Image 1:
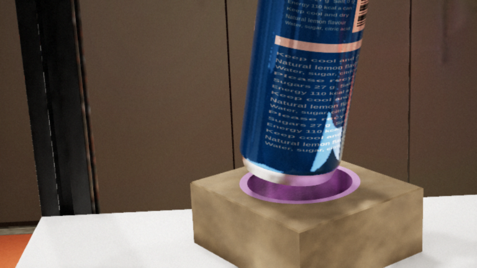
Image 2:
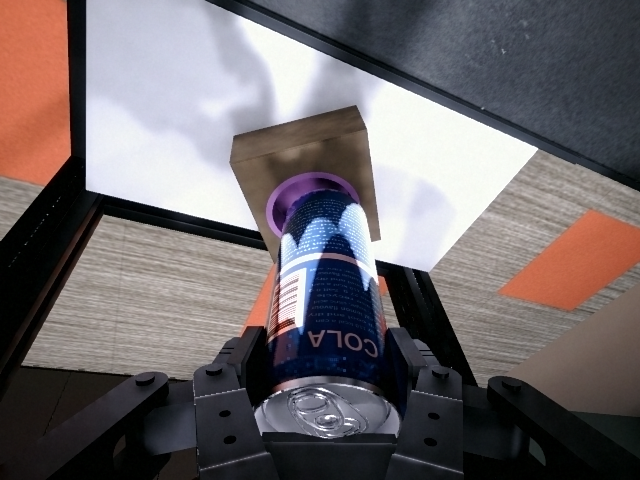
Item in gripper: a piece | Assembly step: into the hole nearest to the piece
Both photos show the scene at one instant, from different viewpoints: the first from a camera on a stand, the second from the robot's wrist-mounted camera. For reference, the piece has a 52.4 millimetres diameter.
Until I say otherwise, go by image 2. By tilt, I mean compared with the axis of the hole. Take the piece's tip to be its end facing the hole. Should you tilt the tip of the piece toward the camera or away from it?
toward
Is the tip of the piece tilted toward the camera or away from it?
away
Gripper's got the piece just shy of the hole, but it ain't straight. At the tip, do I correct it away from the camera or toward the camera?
Toward
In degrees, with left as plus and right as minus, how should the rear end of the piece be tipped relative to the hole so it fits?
-5.5°
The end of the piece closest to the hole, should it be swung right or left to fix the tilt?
It should be swung left.
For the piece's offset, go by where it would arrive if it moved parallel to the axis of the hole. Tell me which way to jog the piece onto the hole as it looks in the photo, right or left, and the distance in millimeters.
Left, 6.8 millimeters
